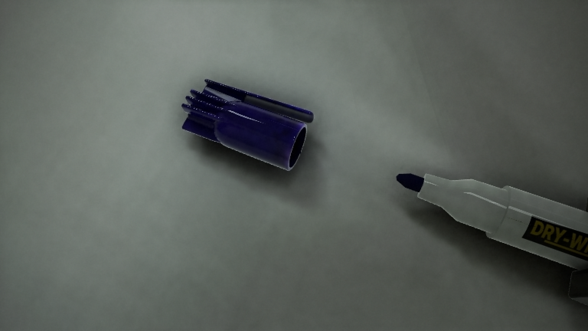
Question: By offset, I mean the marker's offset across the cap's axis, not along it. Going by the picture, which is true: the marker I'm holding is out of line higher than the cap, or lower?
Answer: higher

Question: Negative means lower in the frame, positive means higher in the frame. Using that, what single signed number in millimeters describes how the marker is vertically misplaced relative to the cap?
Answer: +1.9 mm

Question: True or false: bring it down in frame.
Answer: True
